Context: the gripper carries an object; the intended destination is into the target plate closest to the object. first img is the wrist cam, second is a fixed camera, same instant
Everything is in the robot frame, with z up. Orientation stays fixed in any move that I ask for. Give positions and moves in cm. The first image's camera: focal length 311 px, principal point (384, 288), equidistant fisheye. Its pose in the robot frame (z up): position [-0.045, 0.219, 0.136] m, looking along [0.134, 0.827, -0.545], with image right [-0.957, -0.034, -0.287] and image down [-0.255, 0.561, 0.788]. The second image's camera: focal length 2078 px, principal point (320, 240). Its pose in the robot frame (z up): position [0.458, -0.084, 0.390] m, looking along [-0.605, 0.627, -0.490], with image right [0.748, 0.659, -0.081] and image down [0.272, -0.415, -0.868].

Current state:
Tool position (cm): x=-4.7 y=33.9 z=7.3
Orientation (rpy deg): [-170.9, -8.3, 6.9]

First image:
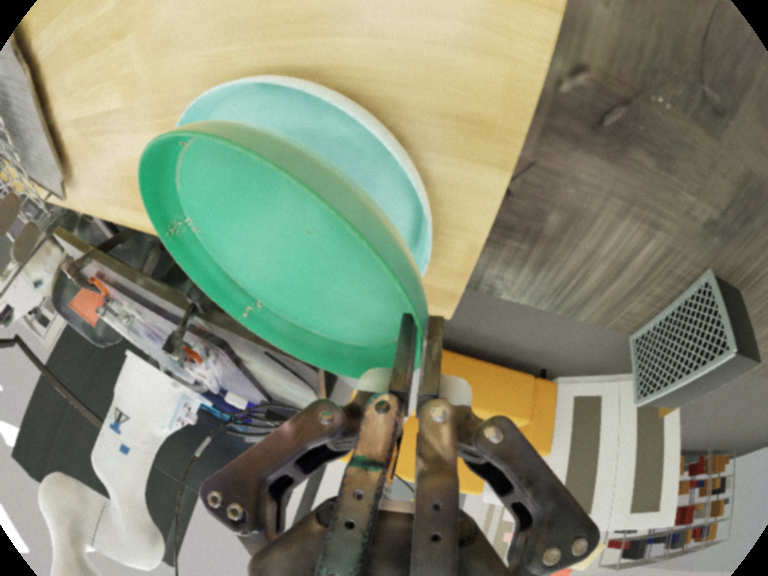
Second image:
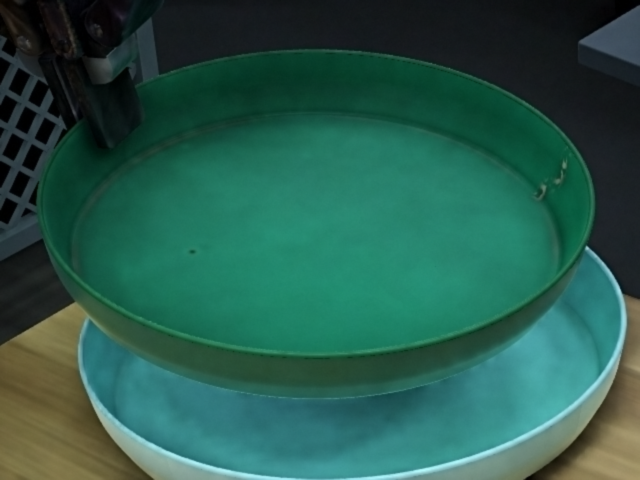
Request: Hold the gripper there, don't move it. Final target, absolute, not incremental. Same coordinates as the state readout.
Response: x=-4.7 y=33.9 z=7.3
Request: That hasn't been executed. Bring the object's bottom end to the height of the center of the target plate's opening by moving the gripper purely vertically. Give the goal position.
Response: x=-4.7 y=33.9 z=4.9
